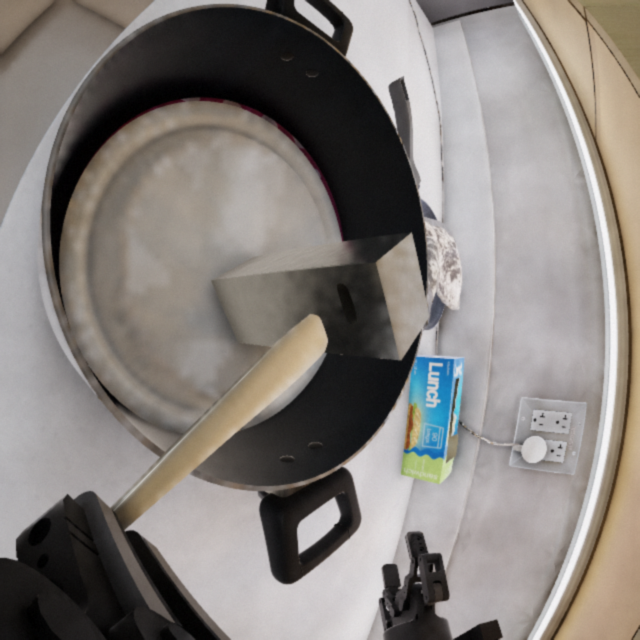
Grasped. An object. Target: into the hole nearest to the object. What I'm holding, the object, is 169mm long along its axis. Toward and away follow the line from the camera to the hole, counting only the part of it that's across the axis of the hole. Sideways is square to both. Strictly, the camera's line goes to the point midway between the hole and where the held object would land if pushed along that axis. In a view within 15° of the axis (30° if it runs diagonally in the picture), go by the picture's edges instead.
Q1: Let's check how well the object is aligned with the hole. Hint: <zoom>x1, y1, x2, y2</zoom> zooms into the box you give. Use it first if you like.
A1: <zoom>210, 200, 440, 430</zoom>
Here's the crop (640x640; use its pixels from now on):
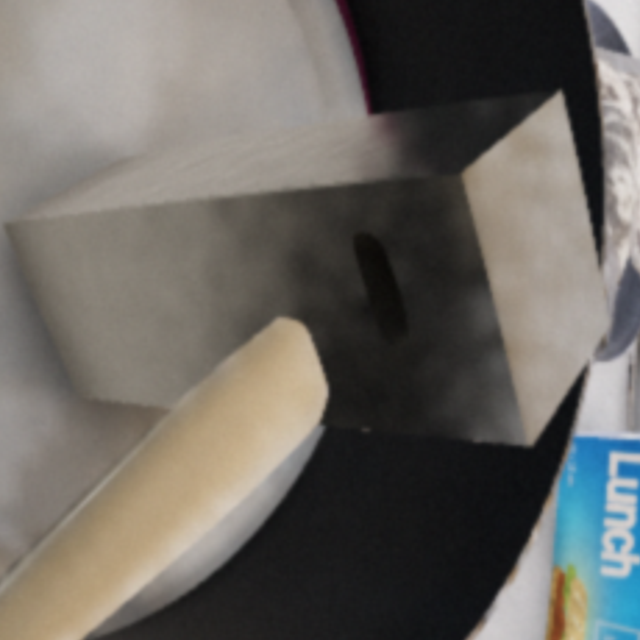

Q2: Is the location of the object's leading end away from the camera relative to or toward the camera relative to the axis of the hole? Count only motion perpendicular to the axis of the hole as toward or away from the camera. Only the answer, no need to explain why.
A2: Toward

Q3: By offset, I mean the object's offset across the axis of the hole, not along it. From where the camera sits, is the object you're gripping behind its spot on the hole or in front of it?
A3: In front
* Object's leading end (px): (312, 359)
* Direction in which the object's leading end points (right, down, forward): [0.55, -0.50, 0.66]
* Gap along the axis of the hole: 23 mm
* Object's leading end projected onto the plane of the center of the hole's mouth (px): (407, 272)
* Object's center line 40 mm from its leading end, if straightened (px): (74, 578)
